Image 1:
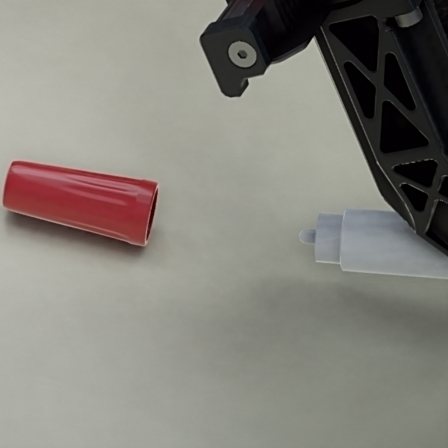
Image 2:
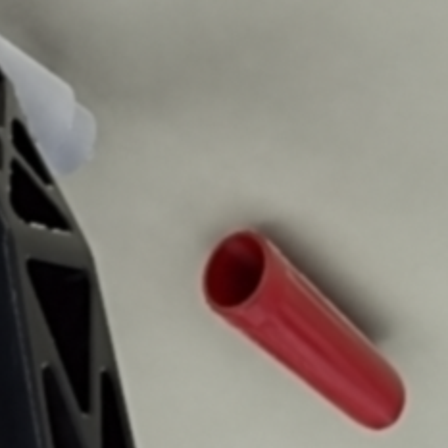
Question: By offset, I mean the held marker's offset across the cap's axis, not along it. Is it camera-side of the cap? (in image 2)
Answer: Yes.

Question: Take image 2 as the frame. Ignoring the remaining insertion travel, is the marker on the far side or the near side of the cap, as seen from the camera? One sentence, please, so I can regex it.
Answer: It is on the near side.

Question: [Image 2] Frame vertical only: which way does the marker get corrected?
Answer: Toward the top

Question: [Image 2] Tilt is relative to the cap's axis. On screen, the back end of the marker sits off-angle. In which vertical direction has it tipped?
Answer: Down

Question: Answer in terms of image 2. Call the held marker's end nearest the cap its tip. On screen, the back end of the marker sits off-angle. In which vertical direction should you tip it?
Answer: Up

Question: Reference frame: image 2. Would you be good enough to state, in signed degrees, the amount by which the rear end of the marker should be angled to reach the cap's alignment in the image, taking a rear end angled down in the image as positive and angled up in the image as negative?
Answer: -5°

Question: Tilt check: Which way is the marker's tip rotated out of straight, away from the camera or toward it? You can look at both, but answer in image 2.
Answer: The tip is rotated 8° away from the camera.
